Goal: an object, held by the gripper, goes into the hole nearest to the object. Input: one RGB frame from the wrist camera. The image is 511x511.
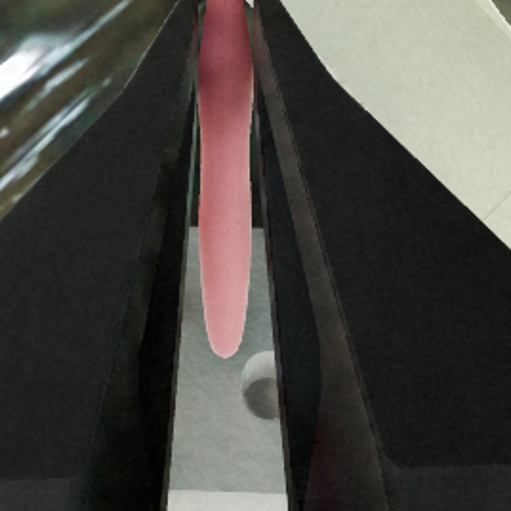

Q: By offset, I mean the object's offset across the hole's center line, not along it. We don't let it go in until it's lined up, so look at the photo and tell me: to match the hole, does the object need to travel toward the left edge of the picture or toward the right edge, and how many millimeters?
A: Toward the right edge, 11.3 mm
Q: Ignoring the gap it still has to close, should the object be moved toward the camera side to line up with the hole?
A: Yes
